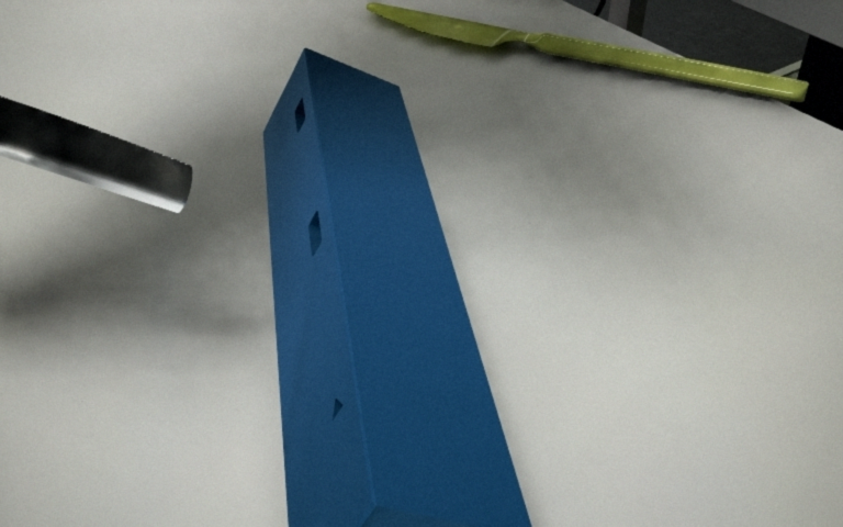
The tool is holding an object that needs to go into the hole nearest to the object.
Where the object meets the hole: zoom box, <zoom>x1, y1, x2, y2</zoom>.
<zoom>0, 0, 470, 470</zoom>
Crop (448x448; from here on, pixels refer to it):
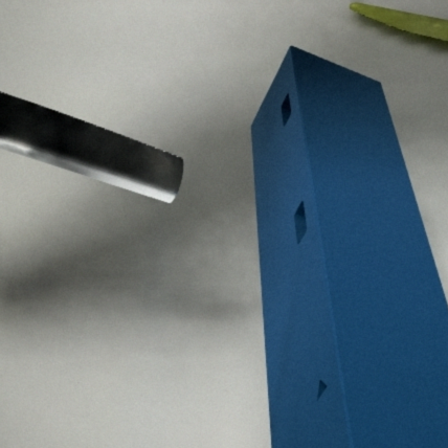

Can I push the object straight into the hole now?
Not yet. Twist the object 24° counterclockwise, as seen from its tail end. Then guide it straight in.
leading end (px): (179, 181)
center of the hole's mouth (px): (300, 222)
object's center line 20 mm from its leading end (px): (83, 150)
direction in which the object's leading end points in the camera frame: [0.87, 0.28, 0.39]
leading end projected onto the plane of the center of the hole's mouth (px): (301, 221)
